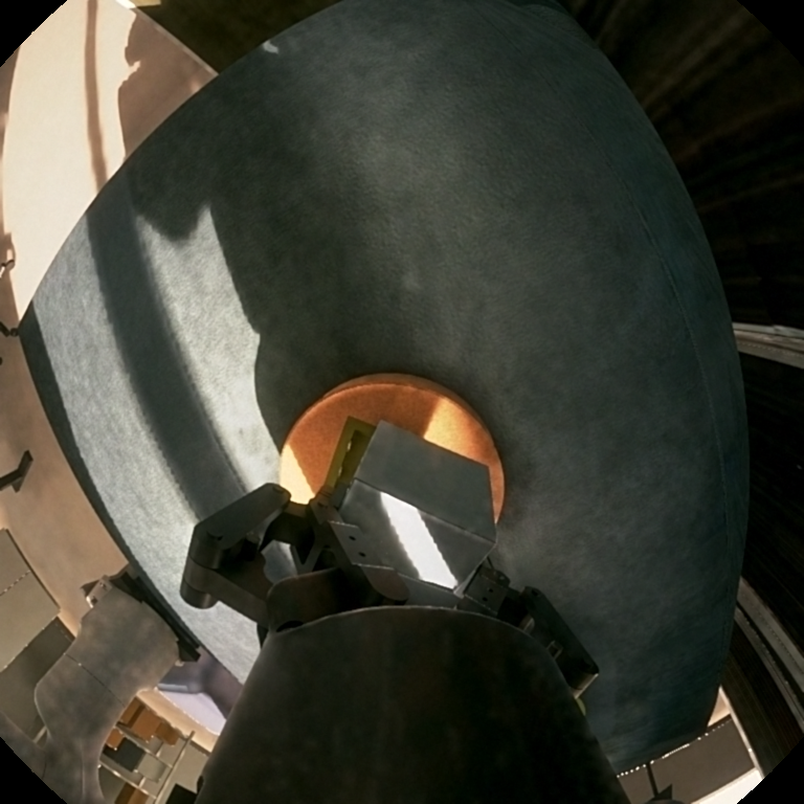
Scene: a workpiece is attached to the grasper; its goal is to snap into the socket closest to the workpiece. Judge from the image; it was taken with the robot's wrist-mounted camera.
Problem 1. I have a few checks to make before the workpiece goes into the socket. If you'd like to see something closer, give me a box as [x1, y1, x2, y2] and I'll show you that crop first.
[260, 350, 560, 650]
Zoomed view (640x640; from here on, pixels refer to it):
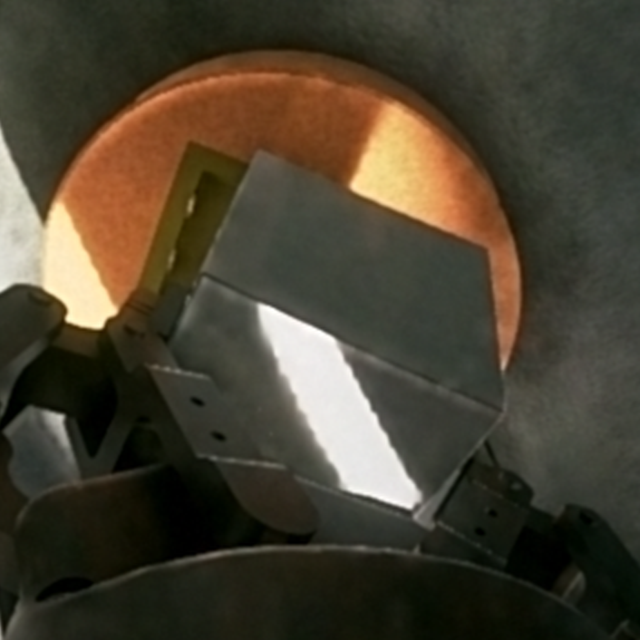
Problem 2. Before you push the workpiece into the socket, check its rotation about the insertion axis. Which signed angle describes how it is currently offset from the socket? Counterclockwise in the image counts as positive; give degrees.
-2°
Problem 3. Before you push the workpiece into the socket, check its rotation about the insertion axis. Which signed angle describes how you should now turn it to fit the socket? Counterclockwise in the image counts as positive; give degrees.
+2°
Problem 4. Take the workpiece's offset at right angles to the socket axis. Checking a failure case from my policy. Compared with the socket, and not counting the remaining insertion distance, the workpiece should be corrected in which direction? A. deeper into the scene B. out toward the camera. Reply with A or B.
A
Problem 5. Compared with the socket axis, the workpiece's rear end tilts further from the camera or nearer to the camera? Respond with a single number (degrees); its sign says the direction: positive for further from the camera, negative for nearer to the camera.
+1
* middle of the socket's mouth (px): (272, 310)
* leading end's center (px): (324, 300)
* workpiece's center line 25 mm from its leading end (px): (316, 348)
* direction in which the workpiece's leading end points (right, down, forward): [0.10, -0.28, 0.95]
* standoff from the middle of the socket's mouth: 21.1 mm
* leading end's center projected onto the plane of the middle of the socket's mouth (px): (329, 267)
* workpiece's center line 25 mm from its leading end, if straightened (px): (316, 346)
